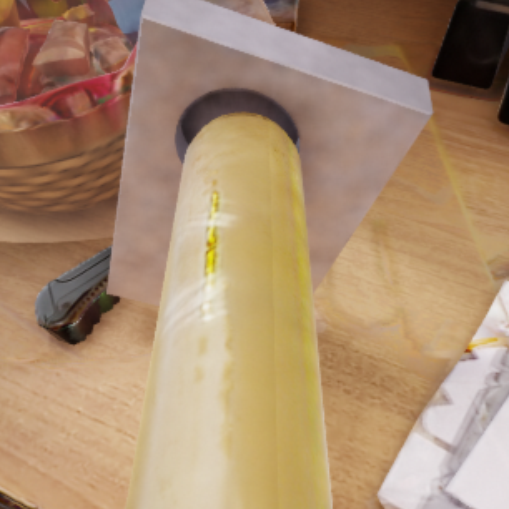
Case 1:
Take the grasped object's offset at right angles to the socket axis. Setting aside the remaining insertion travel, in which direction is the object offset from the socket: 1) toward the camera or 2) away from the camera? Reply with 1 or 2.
2
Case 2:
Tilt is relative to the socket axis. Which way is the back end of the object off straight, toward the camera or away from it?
Toward the camera, by 9°.
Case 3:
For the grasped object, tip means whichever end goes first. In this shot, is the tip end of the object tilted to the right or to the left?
It's tilted to the left.
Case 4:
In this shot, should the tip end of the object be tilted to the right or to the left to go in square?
It should be tilted to the right.
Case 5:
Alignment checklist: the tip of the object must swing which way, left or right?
right
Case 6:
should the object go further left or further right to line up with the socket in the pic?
further left
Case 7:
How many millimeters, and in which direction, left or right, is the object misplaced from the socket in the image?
2.8 mm, right
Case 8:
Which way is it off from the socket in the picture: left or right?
Right
